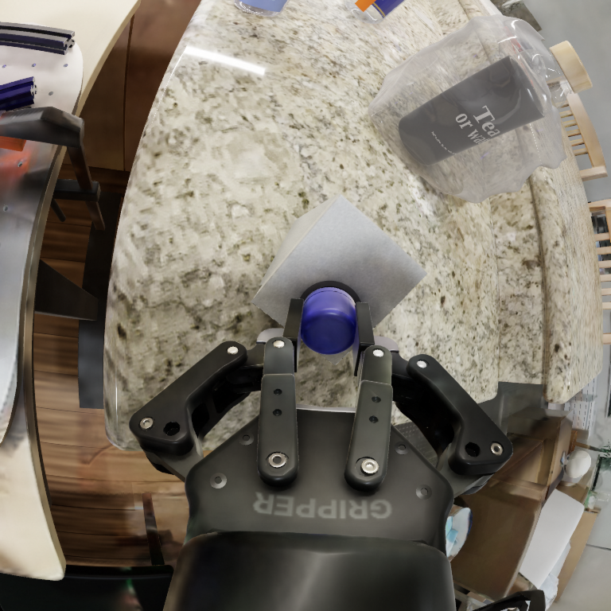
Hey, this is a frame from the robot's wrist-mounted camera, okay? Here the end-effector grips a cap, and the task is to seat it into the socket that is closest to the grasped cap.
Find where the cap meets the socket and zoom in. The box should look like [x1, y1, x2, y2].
[270, 230, 390, 350]
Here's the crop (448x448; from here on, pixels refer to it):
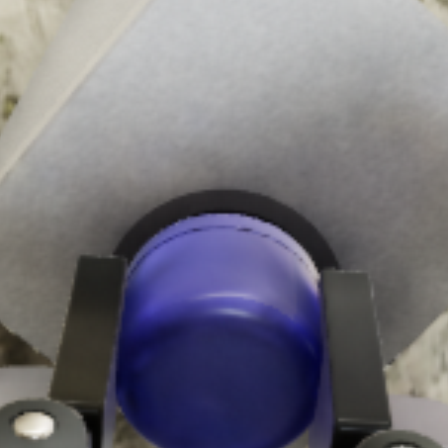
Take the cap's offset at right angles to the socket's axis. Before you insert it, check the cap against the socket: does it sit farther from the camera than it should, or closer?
Closer
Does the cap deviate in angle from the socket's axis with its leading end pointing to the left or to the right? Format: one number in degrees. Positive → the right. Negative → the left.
0
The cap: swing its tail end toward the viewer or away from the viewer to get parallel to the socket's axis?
toward
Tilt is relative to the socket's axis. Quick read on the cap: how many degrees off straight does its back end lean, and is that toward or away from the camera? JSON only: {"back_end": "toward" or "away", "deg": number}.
{"back_end": "away", "deg": 10}
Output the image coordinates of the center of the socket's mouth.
[223, 306]
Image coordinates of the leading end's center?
[222, 301]
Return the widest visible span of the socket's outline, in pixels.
202 px
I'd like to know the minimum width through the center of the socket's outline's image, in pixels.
185 px
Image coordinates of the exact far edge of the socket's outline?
[220, 396]
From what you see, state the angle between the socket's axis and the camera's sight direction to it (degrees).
23°
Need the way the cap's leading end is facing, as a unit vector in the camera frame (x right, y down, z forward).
[0.08, -0.52, 0.85]
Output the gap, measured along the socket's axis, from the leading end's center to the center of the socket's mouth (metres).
0.0059 m
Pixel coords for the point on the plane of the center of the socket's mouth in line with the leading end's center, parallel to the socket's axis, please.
[222, 286]
